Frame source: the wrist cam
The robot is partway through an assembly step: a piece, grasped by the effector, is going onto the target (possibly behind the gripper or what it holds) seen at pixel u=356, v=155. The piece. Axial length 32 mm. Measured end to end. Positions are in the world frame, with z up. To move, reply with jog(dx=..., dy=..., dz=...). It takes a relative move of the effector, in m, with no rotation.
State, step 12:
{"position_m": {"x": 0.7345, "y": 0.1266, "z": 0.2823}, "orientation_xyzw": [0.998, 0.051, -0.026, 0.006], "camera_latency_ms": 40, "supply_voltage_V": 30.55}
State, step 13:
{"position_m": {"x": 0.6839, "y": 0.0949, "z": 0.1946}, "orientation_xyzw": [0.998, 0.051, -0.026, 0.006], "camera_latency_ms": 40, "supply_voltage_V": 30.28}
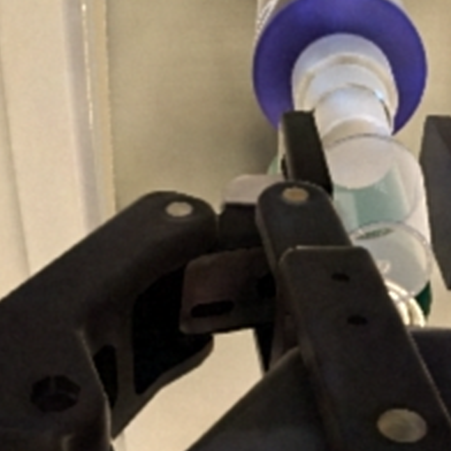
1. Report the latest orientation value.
[0.998, 0.051, -0.026, 0.006]

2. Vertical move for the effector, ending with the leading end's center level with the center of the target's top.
jog(dx=0.0000, dy=0.0000, dz=-0.0101)

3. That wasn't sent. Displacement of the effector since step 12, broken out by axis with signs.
{"x": -0.0506, "y": -0.0317, "z": -0.0877}
